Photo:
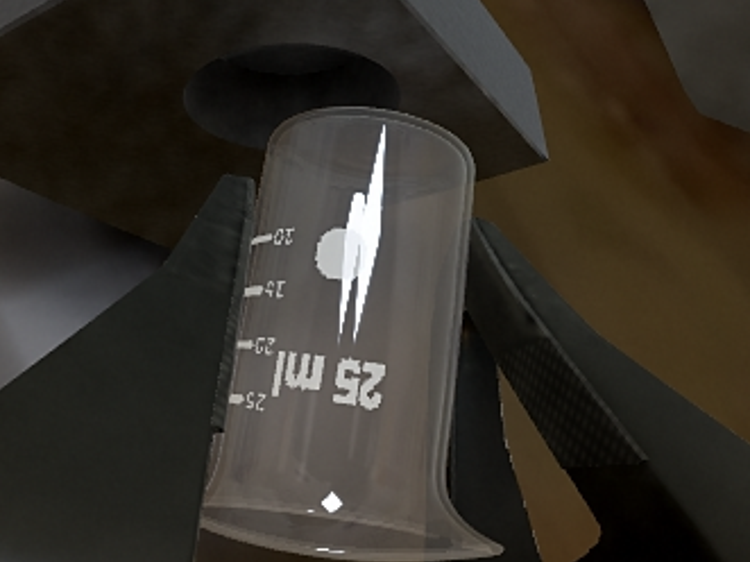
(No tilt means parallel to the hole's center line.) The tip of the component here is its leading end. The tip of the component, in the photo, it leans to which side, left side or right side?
right
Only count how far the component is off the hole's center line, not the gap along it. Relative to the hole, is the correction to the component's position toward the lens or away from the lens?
Toward the lens
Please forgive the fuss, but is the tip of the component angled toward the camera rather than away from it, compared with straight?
Yes
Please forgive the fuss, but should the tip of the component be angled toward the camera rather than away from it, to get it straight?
No
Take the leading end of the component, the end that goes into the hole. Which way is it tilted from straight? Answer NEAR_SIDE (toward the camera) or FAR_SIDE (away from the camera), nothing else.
NEAR_SIDE
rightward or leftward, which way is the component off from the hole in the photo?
rightward
